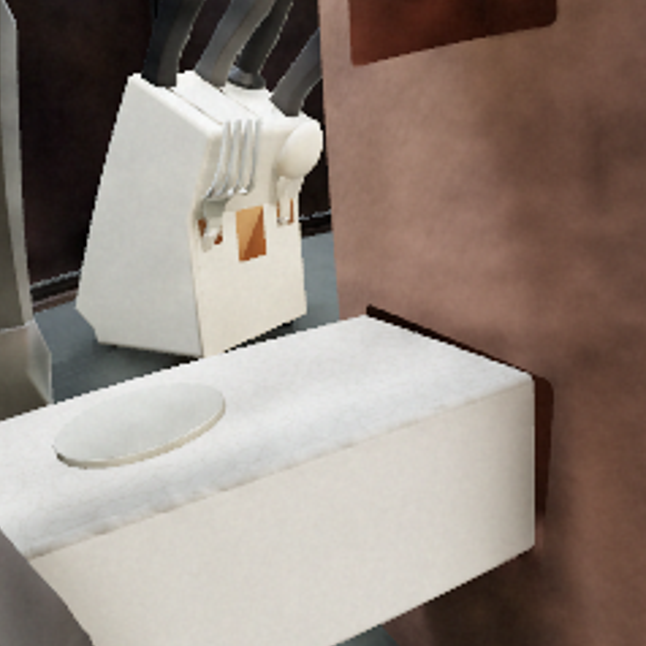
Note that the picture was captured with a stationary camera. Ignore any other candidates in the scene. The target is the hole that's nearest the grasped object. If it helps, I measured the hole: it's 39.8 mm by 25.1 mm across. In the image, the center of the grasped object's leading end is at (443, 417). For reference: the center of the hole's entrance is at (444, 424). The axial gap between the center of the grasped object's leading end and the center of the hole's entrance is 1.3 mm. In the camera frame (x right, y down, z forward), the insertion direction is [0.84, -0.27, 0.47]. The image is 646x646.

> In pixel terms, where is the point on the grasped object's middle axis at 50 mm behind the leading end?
(53, 554)
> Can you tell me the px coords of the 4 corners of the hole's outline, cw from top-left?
(365, 303), (554, 383), (540, 573), (376, 449)
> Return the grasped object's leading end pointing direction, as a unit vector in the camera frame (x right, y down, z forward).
[0.84, -0.29, 0.45]
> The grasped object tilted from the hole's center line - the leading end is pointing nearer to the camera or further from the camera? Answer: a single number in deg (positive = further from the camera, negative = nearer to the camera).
-1
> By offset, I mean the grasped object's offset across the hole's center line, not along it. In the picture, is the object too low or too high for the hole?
It's too high in the picture.
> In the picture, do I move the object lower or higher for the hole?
Move it lower in the picture.
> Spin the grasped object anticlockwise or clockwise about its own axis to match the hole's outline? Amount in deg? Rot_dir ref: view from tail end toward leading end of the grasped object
Clockwise, 3 degrees
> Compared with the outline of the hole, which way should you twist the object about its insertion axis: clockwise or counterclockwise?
Twist it clockwise.
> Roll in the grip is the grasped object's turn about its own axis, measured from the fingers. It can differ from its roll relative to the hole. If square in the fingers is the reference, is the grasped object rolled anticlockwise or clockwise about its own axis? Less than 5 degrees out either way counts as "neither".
neither
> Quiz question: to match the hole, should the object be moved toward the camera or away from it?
Away from it
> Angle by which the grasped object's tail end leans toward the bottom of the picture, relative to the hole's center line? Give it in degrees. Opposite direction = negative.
1
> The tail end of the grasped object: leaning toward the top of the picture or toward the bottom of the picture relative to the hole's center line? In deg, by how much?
Down, 1 degree
